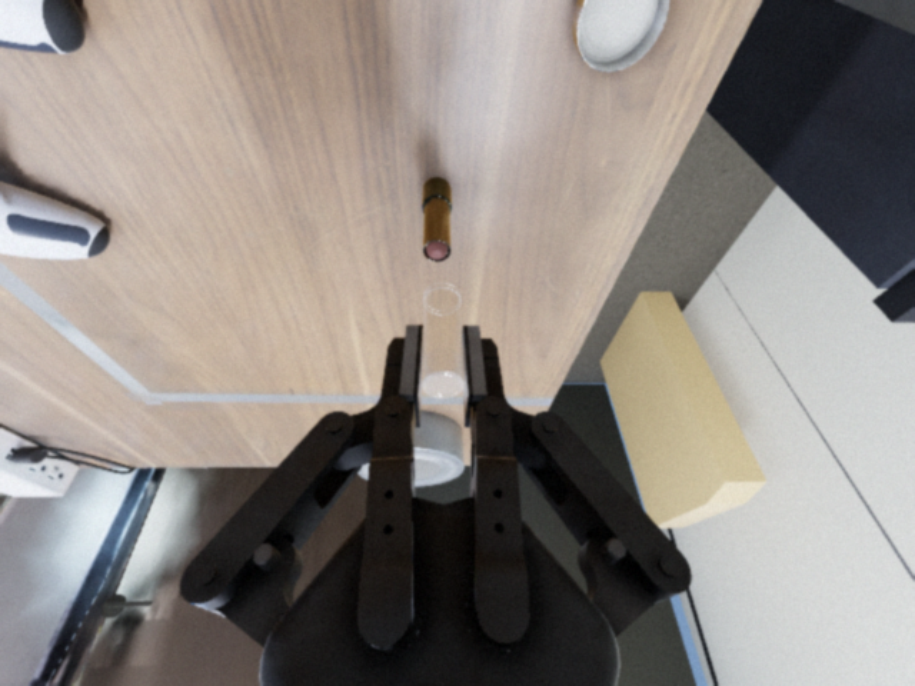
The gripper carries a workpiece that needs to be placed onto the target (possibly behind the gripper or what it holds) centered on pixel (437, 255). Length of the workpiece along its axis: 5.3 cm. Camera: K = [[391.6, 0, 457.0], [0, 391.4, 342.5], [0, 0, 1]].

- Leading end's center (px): (442, 297)
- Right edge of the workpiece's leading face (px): (460, 297)
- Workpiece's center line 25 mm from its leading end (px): (442, 335)
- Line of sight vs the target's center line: 40°
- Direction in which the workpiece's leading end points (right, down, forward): [-0.03, -0.74, 0.67]
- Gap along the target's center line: 31.3 mm
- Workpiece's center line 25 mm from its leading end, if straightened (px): (442, 338)
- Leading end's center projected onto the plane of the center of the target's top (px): (441, 254)
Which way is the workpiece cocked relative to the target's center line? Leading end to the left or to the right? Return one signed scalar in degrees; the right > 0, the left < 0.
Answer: 0
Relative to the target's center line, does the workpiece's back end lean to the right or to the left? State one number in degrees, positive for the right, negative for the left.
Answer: 0
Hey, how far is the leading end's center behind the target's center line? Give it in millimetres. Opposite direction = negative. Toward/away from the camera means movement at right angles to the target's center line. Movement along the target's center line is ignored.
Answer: -0.1
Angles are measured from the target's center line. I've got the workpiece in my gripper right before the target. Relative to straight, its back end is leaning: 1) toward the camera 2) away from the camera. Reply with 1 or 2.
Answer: 1
